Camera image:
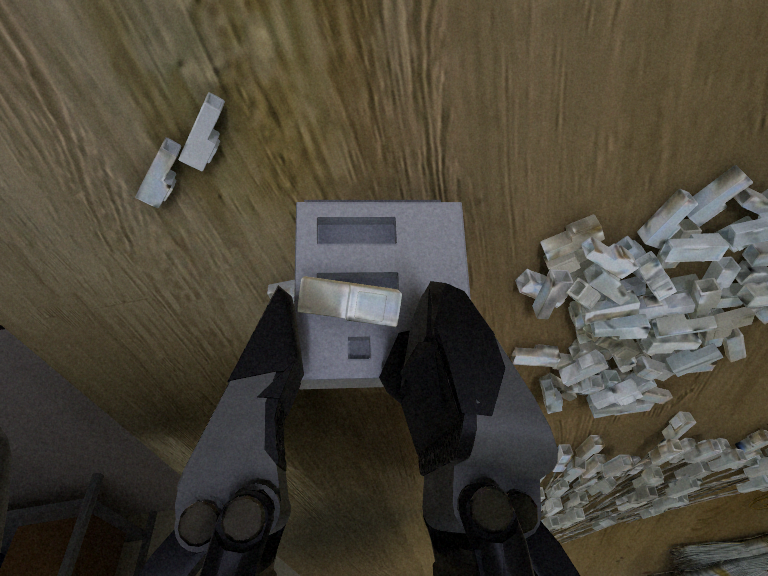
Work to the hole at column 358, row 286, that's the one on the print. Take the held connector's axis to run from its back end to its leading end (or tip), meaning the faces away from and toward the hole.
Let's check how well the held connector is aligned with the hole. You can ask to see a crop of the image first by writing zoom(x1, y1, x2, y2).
zoom(240, 210, 460, 430)
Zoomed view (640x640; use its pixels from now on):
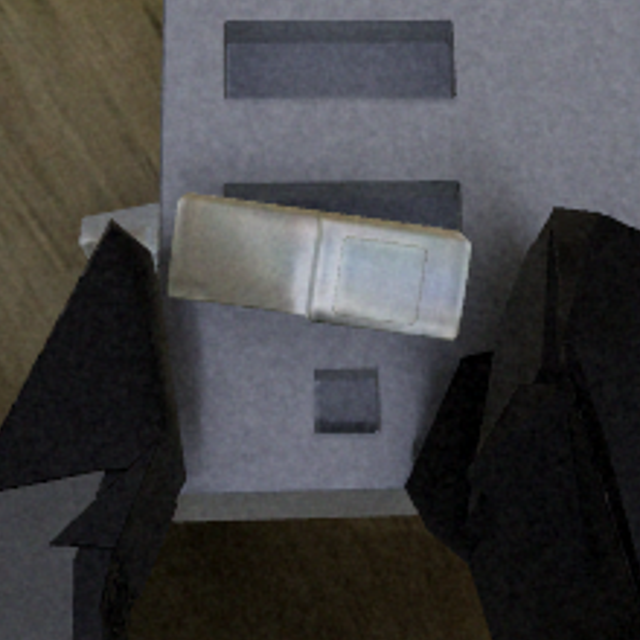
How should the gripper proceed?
Tilt the held connector's back end 23 degrees further from the camera, pivoting on its leading end. Twist it 9 degrees anticlockwise, as seen from its back end. Shift the held connector 2.5 mm to the right and 11.7 mm further from the camera. Then push it straight in.
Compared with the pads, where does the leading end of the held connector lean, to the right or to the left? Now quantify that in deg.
0 degrees
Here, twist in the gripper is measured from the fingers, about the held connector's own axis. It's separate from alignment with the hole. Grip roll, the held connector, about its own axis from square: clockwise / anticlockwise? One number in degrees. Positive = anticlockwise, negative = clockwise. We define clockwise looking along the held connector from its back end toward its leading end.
-8
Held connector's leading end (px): (316, 259)
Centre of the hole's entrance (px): (343, 223)
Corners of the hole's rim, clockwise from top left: (222, 182), (460, 180), (464, 264), (222, 267)
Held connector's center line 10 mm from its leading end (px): (318, 272)
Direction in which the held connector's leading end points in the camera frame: [-0.08, -0.10, 0.99]
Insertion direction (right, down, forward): [-0.07, 0.30, 0.95]
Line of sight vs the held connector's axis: 7 degrees
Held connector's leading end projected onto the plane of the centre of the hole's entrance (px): (315, 324)
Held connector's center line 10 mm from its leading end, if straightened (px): (317, 226)
